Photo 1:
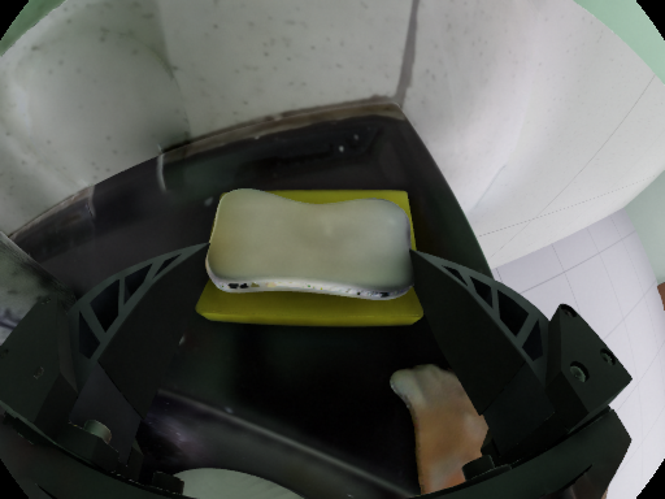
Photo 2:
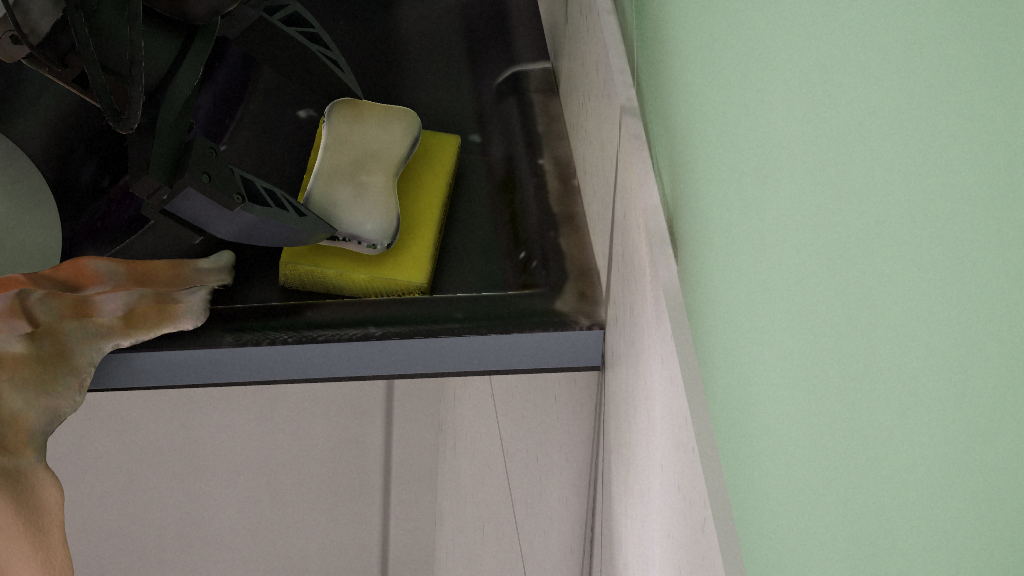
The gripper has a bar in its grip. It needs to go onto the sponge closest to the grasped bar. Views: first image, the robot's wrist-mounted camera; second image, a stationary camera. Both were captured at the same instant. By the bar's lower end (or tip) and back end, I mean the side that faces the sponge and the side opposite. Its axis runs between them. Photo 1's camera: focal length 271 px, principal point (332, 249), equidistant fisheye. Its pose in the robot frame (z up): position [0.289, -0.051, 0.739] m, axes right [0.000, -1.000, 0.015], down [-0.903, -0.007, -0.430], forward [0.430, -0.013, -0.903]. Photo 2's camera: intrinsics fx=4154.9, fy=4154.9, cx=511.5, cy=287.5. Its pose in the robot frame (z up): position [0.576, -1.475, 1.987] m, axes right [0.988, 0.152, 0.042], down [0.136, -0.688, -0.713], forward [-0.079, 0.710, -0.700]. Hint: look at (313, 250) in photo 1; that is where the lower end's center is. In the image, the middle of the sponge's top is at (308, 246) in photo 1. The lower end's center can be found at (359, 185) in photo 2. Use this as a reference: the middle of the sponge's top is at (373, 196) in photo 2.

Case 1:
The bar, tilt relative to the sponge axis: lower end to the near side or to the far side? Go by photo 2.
far side
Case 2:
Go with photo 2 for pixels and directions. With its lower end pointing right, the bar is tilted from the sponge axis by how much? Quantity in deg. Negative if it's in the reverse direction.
-3
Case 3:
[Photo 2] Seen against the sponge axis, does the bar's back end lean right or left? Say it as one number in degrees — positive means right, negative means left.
3
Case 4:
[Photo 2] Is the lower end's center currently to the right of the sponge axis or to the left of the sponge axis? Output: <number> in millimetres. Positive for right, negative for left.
-6.8
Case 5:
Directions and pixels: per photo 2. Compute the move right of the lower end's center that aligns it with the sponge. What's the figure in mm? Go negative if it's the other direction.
6.8
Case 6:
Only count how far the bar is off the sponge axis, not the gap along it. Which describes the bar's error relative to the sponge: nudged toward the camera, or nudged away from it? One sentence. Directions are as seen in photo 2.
It's nudged toward the camera.
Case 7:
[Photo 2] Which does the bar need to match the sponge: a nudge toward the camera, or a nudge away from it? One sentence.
It needs a nudge away from the camera.
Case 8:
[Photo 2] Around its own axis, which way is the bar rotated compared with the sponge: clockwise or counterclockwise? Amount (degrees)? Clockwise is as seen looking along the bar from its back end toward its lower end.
0 degrees
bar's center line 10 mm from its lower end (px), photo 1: (315, 238)
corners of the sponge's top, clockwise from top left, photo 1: (219, 189), (407, 189), (425, 318), (193, 313)
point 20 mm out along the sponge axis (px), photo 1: (304, 224)
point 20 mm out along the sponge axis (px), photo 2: (373, 165)
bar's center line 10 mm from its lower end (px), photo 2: (360, 172)
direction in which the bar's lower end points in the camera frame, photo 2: [-0.10, 0.63, 0.77]
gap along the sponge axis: 8.9 mm
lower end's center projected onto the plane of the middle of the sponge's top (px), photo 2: (358, 199)
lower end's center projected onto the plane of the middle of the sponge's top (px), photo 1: (314, 258)
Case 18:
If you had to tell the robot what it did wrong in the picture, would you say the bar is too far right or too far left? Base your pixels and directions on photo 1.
I'd say it's too far right.
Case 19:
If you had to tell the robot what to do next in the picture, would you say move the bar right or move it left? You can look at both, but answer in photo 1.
I'd say move it left.
